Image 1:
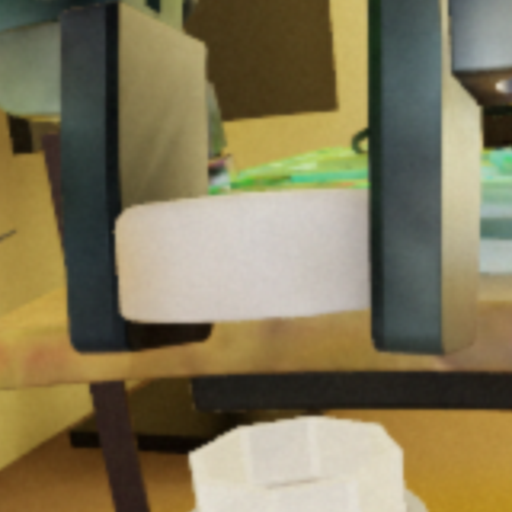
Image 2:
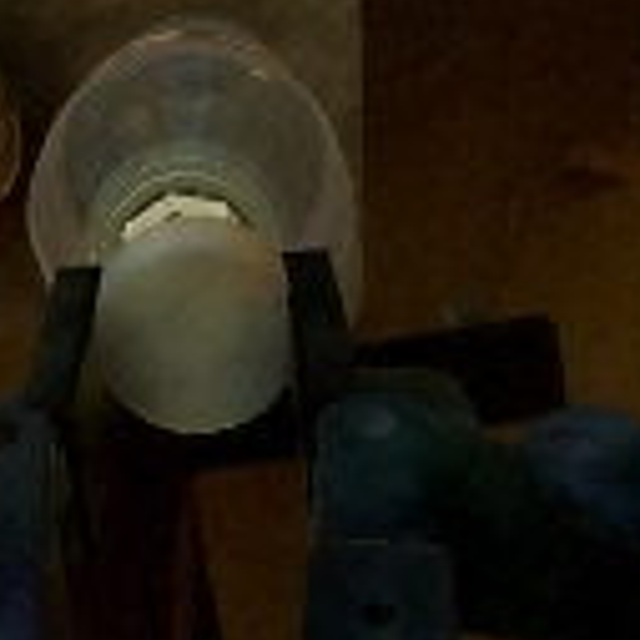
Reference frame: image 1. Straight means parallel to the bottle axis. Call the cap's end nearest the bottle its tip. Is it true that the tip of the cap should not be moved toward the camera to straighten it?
Yes

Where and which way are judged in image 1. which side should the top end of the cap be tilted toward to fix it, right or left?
left

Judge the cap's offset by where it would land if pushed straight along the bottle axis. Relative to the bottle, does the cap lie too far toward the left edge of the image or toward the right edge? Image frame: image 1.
It lies too far toward the left edge.

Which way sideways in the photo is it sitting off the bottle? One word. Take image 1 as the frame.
left

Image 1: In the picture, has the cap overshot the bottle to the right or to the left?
It has overshot to the left.
